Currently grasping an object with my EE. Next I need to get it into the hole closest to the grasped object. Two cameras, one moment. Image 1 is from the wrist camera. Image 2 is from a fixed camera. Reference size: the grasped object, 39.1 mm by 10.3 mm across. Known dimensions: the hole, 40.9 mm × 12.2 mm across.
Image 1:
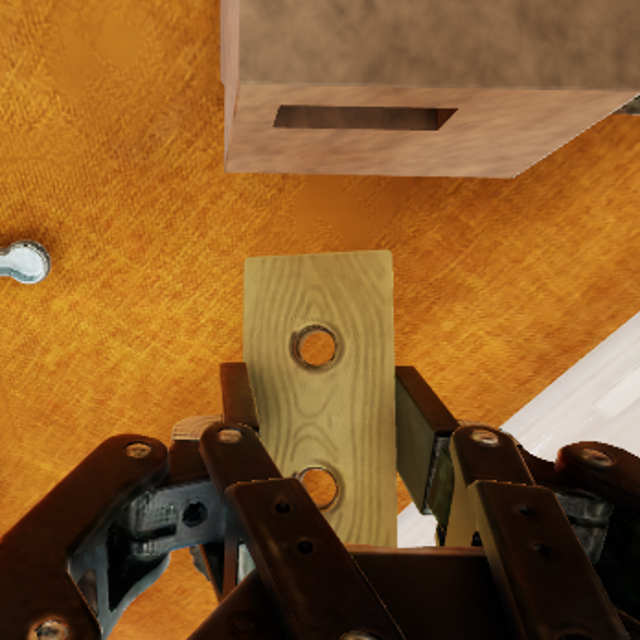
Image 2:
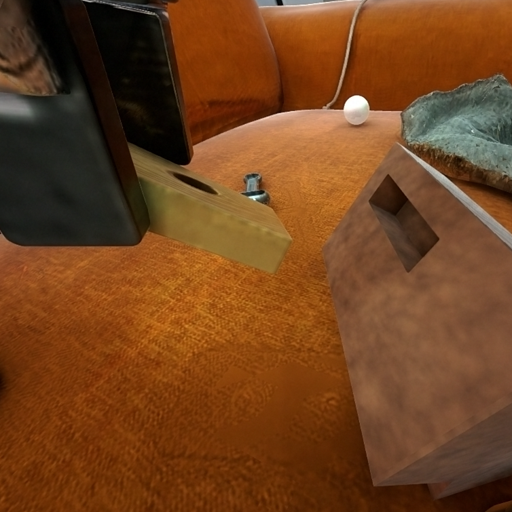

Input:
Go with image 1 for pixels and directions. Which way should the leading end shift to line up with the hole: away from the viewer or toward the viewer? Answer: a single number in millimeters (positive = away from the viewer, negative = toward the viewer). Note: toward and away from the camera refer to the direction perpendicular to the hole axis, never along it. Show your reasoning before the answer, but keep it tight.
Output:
Image 1: leading end at (317, 257), hole at (361, 118)
Image 2: leading end at (274, 236), hole at (396, 216)
Let g be the gap along the axis, d the offset away from image 1's camera, and s the offset to the right in image 1
s ≈ -11.1 mm
In image 1 it looks 35.2 mm out along the axis: 0.91 g + 0.41 d + 0.02 s = 35.2
In image 2 it looks 23.3 mm across the axis (down is positive): 1.0 d + 0.04 s = 23.3
Solving: g = 28.2 mm, d = 23.7 mm
=> -23.7
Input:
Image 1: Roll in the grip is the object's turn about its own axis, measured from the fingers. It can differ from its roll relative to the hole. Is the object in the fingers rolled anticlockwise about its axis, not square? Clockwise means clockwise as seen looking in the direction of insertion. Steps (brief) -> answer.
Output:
Across its leading end, its midline runs from (247, 261) to (392, 253)
Square in the fingers, that would run from (246, 256) to (388, 258)
So it's rolled about 18° anticlockwise
=> Yes
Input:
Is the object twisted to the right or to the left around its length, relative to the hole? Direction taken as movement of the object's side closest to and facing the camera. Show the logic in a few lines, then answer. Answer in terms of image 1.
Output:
Across its leading end, its midline runs from (247, 261) to (392, 253)
Matched to the hole, that would run from (246, 255) to (388, 258)
So it's rolled about 18° to the left
=> Left
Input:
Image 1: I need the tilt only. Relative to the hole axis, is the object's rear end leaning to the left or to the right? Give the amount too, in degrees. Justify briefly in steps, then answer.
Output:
Leading end at (317, 257)
50 mm back along its center line: (318, 441)
If it were straight, that would be at (317, 441)
The difference has a component of 1.1 px to the right
At about 3.85 px/mm, that's 1.1 / 3.85 = 0.3 mm
Its rear end leans asin(0.3 / 50) = 0° that way
=> 0°
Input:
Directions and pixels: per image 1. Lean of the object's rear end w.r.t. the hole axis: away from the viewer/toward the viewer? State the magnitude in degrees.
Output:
Toward, 1°
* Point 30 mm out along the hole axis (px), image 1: (362, 241)
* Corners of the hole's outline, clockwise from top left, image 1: (279, 104), (459, 108), (437, 130), (272, 127)
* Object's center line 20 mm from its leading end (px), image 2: (208, 209)
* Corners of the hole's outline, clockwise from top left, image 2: (388, 173), (440, 239), (407, 273), (368, 201)
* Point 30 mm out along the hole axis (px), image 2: (310, 169)
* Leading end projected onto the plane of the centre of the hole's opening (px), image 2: (347, 264)
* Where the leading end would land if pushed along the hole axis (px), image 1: (317, 158)
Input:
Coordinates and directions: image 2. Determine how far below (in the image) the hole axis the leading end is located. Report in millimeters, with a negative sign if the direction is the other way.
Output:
+21.3
